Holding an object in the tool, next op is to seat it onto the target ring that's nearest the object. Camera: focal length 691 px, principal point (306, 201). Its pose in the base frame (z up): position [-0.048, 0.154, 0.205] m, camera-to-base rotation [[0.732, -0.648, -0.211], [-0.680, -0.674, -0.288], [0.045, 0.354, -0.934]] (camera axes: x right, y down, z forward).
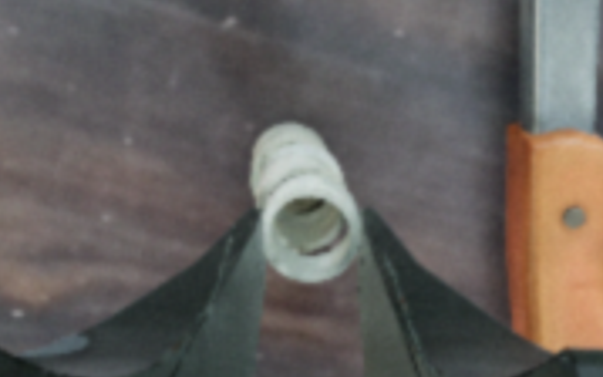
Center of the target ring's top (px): (302, 210)
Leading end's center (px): (311, 219)
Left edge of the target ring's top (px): (256, 215)
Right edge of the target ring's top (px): (348, 204)
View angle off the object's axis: 19 deg
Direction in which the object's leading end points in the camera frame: [0.04, -0.30, 0.95]
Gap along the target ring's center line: 5.0 mm
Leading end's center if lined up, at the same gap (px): (303, 218)
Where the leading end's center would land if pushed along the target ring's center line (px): (310, 211)
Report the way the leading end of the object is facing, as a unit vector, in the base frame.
[0.02, -0.10, -1.00]
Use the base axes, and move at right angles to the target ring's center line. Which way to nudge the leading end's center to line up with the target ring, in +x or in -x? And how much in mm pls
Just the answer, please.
-x, 1.0 mm
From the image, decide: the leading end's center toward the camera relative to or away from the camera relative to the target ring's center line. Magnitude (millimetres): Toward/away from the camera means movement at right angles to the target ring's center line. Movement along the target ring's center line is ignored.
Away, 0.6 mm
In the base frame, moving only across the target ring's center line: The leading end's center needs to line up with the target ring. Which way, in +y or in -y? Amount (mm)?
+y, 1.5 mm
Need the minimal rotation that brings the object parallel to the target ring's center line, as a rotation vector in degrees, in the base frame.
[6, 1, 0]
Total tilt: 6 deg
